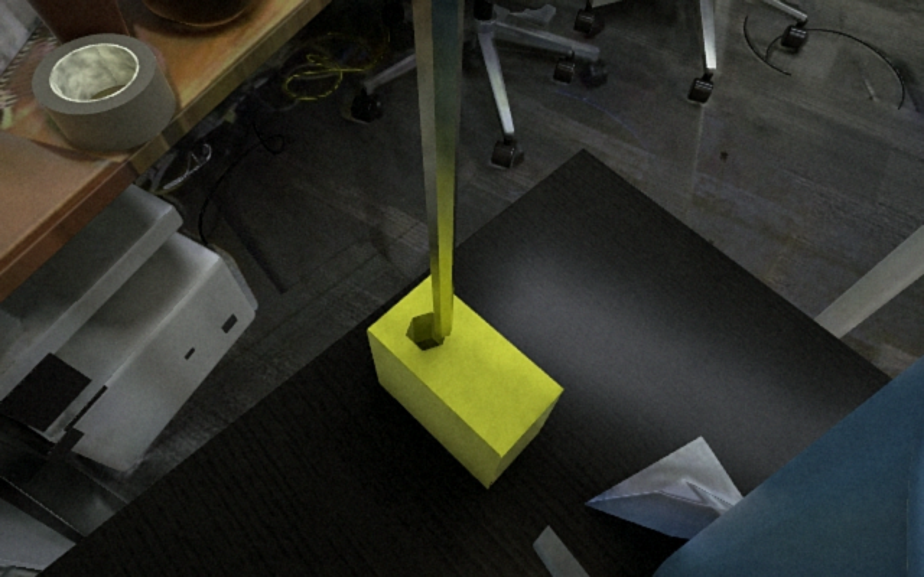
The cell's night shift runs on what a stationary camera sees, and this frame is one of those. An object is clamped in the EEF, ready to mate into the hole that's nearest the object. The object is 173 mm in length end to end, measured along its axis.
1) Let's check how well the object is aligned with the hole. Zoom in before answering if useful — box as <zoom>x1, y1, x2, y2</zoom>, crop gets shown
<zoom>370, 250, 520, 400</zoom>
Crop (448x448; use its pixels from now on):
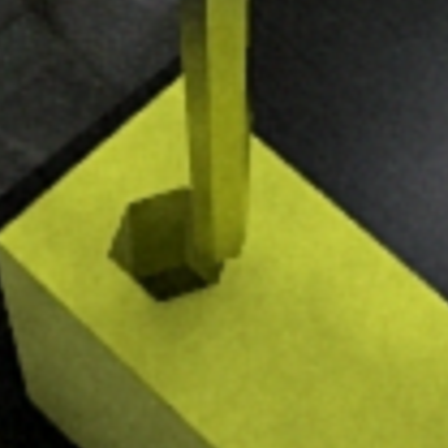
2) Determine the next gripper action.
Swing the object's rear end 3° right and 7° to the far side, pivoting on its leading end. Move the object 4.2 mm left. Then guide it straight in.
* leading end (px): (221, 240)
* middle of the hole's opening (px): (172, 243)
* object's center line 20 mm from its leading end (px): (211, 159)
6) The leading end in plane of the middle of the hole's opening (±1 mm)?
yes
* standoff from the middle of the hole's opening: 0.8 mm
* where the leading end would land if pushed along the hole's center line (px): (221, 244)
